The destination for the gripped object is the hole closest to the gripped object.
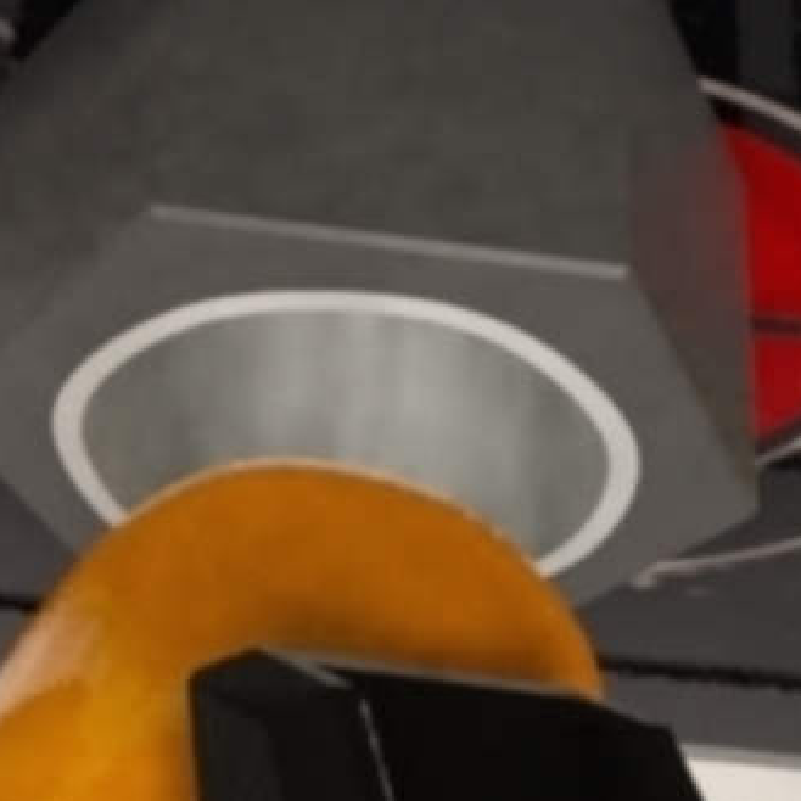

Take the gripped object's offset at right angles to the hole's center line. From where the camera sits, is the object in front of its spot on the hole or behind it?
in front
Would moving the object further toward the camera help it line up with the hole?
No
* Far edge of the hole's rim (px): (331, 592)
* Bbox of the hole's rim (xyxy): [82, 309, 607, 592]
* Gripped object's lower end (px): (354, 609)
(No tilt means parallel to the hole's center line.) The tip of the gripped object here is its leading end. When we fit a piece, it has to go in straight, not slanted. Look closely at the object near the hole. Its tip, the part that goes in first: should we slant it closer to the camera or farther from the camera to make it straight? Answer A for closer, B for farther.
A
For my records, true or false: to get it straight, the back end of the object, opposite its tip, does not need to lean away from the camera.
False
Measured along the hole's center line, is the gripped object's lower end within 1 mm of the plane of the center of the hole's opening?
No
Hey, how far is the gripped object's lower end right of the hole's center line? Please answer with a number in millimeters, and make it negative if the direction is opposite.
+1.8
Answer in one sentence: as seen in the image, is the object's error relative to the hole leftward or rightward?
Its error is rightward.
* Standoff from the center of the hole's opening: 18.3 mm
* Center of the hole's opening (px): (341, 463)
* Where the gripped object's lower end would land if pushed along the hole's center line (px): (373, 380)
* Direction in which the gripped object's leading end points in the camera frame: [0.30, -0.63, 0.72]
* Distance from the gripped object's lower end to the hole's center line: 11.4 mm
